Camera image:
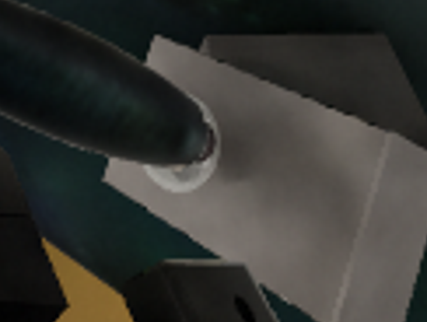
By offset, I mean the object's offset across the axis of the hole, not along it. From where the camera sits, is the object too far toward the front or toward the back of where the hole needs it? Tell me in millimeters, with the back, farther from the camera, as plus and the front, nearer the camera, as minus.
-13.6 mm
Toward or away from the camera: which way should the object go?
Away from the camera
